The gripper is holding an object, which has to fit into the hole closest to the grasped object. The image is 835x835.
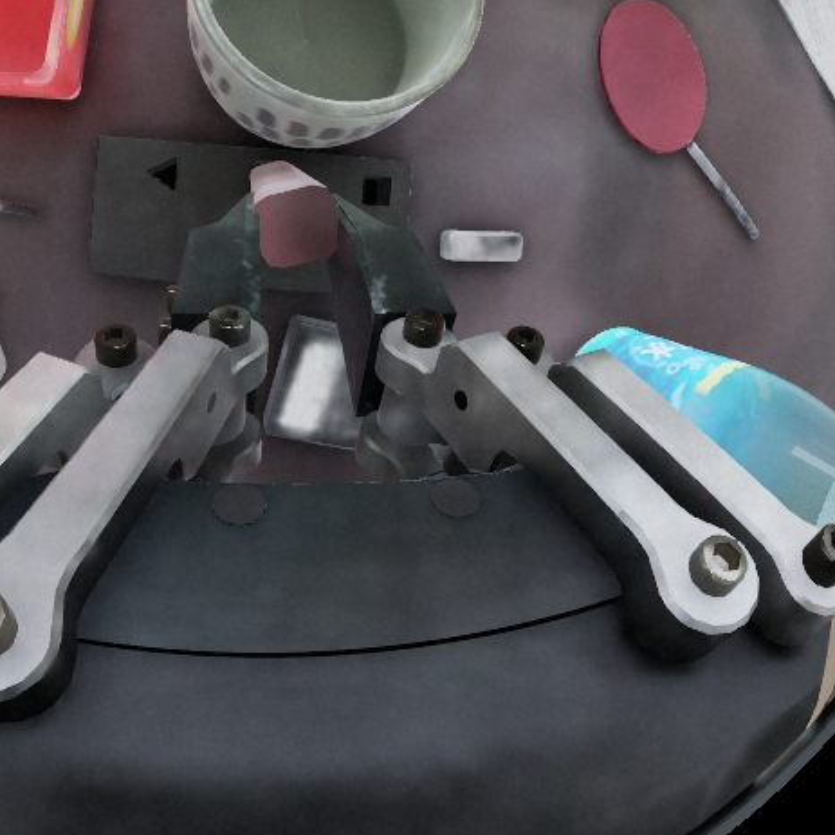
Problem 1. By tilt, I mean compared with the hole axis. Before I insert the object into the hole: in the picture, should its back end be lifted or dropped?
Lifted
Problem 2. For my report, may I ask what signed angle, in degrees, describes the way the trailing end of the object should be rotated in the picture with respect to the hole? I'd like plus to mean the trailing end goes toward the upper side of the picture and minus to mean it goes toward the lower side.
+7°
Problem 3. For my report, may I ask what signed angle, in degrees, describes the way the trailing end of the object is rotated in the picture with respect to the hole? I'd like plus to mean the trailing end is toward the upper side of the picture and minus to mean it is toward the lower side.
-7°
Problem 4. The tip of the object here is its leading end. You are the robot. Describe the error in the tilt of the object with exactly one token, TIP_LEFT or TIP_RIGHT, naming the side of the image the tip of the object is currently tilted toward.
TIP_RIGHT
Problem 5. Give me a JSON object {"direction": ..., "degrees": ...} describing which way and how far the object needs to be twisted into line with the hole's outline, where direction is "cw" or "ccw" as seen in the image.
{"direction": "cw", "degrees": 18}
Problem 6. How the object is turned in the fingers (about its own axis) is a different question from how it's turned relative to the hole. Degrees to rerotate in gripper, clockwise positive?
+16°
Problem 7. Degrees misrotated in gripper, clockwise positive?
-16°
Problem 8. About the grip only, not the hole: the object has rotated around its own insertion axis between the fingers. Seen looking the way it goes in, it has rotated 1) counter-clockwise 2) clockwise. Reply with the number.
1
